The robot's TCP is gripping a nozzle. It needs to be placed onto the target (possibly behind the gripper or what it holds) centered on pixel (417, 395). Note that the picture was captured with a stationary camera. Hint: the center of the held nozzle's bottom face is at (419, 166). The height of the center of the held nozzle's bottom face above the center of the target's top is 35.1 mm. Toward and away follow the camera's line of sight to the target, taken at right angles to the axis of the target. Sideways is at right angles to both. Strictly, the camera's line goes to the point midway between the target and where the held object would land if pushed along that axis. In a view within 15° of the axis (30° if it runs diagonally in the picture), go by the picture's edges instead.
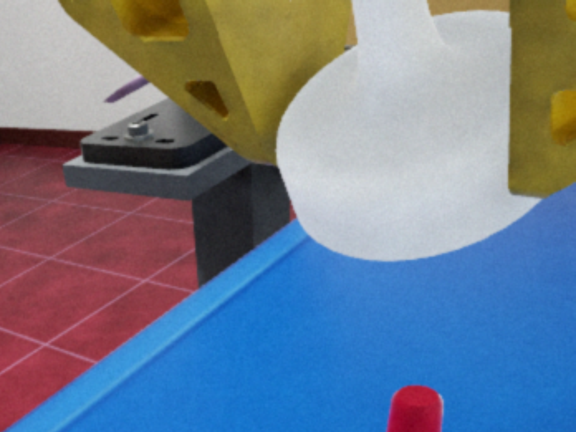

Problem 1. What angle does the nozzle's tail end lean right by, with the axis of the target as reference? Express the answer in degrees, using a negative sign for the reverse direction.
-11
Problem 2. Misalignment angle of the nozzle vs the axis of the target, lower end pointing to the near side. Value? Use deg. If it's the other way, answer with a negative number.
-24
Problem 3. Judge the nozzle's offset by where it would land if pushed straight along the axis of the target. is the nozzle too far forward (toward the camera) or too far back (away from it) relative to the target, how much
too far back, 2 mm
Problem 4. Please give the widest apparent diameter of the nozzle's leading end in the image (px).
287 px
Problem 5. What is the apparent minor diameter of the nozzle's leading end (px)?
166 px
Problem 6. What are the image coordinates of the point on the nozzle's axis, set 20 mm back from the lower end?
(394, 33)
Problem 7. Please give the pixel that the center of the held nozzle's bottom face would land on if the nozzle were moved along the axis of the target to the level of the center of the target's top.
(399, 388)
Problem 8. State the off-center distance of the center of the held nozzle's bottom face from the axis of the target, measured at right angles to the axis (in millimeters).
3 mm
